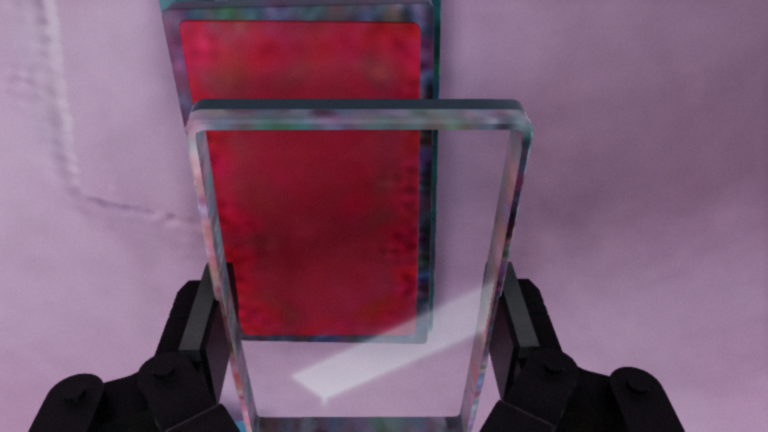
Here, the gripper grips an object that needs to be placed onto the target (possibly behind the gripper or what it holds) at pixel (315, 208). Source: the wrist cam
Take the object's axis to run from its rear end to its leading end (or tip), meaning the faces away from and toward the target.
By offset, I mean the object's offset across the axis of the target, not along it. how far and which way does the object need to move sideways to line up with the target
16.3 mm left

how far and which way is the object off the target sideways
16.3 mm right

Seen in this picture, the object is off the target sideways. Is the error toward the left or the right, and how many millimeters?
Toward the right, 16.3 mm

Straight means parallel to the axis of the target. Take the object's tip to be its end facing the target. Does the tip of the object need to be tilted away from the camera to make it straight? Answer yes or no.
yes

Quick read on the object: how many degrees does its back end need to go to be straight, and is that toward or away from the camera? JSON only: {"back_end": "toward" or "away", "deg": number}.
{"back_end": "toward", "deg": 4}

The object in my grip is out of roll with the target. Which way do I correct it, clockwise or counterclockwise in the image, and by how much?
Counterclockwise, by 3°.

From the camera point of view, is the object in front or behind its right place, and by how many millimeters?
Behind, 12.9 mm

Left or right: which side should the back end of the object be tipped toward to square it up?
Left
